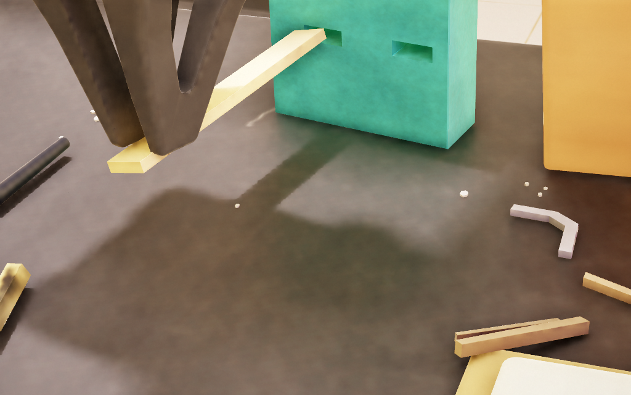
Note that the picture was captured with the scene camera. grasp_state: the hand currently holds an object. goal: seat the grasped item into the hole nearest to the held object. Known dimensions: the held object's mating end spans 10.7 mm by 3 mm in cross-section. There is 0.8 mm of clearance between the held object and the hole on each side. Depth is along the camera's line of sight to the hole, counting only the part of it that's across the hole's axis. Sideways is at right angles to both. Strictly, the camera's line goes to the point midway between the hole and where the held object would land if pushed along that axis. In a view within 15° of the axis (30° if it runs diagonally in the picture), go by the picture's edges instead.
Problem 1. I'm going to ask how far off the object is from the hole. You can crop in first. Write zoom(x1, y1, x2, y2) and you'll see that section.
zoom(220, 0, 380, 160)
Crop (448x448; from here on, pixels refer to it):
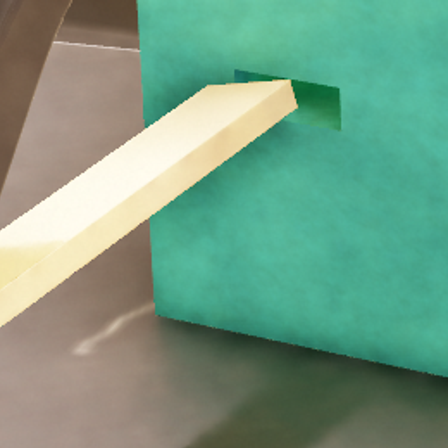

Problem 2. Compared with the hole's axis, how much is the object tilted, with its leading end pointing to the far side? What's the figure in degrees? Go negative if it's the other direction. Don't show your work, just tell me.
-1

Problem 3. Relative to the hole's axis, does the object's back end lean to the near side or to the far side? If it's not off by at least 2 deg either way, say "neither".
neither

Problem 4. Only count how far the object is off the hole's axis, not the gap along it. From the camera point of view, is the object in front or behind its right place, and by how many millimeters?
Behind, 1.4 mm

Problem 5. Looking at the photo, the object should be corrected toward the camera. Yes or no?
Yes

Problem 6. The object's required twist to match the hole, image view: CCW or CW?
CW
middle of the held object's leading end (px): [254, 95]
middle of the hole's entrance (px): [287, 100]
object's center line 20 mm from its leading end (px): [150, 168]
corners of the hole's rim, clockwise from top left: [234, 69], [340, 87], [341, 131], [236, 112]
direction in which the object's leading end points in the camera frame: [0.50, -0.45, 0.74]
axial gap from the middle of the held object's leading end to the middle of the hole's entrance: 0.24 cm
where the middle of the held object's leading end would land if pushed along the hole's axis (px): [265, 87]
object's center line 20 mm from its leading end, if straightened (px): [152, 165]
